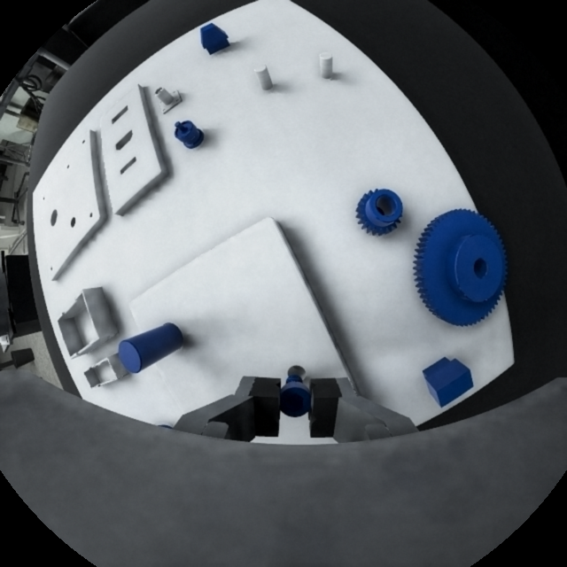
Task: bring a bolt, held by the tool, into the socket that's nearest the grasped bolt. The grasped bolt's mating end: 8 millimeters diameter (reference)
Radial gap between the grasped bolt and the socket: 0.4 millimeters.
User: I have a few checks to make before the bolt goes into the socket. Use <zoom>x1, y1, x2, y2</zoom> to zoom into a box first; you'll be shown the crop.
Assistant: <zoom>230, 330, 330, 430</zoom>
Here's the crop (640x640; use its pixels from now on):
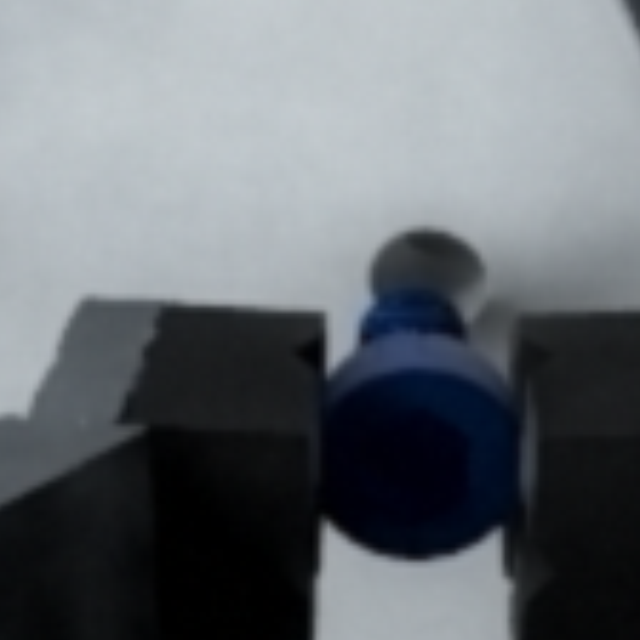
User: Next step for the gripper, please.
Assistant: Tilt the bolt's tail end 4.7 deg left and 13.4 deg to the far side, pivoting on its leading end. Shift the bolt 2 mm to the near side. Then push it straight in.
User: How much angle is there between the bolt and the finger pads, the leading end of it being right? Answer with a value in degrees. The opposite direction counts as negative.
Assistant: 0.0
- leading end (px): (411, 335)
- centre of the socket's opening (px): (428, 282)
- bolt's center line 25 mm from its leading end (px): (416, 449)
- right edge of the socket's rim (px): (485, 295)
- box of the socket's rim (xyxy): [370, 231, 486, 332]
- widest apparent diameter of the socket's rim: 116 px
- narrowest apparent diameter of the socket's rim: 100 px
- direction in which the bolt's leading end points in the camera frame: [0.03, 0.13, 0.99]
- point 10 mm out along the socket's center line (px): (413, 342)
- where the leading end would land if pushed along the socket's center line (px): (418, 308)
